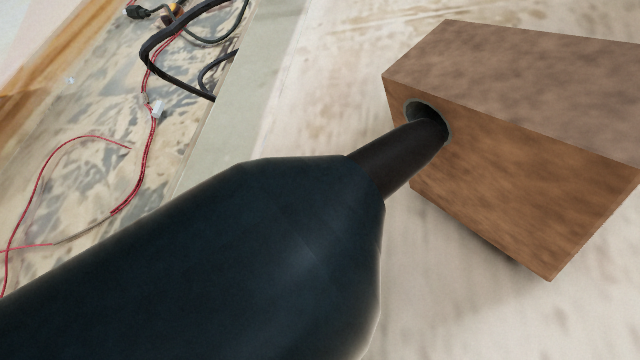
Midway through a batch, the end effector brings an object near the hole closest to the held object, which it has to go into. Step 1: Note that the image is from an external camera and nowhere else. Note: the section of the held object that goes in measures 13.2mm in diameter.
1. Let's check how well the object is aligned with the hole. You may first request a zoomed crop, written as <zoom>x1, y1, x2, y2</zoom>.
<zoom>220, 20, 470, 270</zoom>
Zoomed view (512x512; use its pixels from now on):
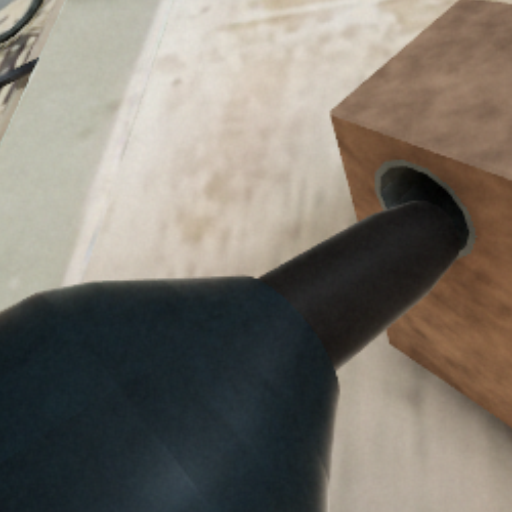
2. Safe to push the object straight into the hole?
Not yet. Tilt the object's back end 7 deg down in the image and 13 deg away from the camera, pivoting on its leading end. Move the object 2.8 mm up in the image. Then guide it straight in.
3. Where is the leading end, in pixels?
(427, 234)
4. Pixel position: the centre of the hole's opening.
(421, 211)
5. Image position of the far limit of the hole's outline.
(402, 230)
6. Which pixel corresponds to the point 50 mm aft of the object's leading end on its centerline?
(108, 453)
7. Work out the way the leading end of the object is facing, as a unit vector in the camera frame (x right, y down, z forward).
[0.80, -0.52, 0.31]
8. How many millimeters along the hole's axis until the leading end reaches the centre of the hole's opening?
2.1 mm
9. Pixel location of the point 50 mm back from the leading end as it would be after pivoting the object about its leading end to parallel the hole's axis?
(146, 493)
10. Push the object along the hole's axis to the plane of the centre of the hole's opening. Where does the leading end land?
(438, 224)
